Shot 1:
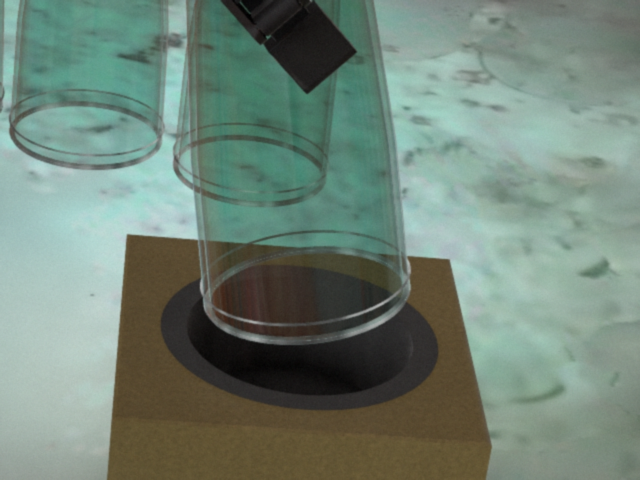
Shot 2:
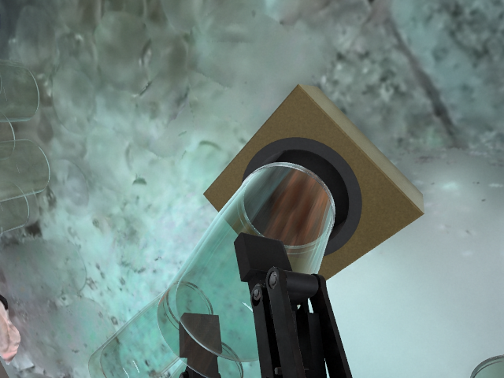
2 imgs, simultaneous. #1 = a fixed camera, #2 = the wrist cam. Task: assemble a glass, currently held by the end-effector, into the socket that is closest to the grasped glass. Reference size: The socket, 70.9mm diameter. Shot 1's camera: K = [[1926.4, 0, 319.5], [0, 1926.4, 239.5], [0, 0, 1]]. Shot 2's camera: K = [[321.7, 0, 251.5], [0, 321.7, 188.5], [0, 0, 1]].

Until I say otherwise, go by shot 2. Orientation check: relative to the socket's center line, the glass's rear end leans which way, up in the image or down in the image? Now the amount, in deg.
Down, 10 degrees
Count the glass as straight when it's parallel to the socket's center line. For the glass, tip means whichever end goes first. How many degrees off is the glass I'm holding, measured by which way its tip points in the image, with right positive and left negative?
-6°
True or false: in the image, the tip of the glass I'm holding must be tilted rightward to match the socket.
True
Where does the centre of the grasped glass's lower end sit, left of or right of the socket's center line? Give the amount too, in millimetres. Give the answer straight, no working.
Left, 3 mm
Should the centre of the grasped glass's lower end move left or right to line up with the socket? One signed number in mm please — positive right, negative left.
3
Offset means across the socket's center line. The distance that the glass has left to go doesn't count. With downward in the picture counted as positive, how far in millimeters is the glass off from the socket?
+2 mm
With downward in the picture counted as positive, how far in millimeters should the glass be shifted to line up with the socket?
-2 mm
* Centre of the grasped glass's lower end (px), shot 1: [307, 296]
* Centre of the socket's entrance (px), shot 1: [300, 333]
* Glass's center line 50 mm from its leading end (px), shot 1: [293, 147]
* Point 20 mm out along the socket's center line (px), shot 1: [307, 277]
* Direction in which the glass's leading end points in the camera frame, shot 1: [0.08, 0.90, 0.42]
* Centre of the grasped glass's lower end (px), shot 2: [285, 207]
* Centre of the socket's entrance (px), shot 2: [296, 200]
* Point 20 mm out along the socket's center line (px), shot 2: [286, 208]
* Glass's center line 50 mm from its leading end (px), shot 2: [262, 249]
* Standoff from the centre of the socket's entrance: 11 mm
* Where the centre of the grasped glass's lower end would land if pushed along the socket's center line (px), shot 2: [291, 202]
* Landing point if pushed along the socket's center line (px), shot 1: [303, 327]
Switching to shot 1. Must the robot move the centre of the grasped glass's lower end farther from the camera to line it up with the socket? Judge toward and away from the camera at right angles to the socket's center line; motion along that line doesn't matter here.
No
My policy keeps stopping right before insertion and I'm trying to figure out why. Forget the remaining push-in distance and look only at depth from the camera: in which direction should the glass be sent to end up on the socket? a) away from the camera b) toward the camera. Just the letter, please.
b
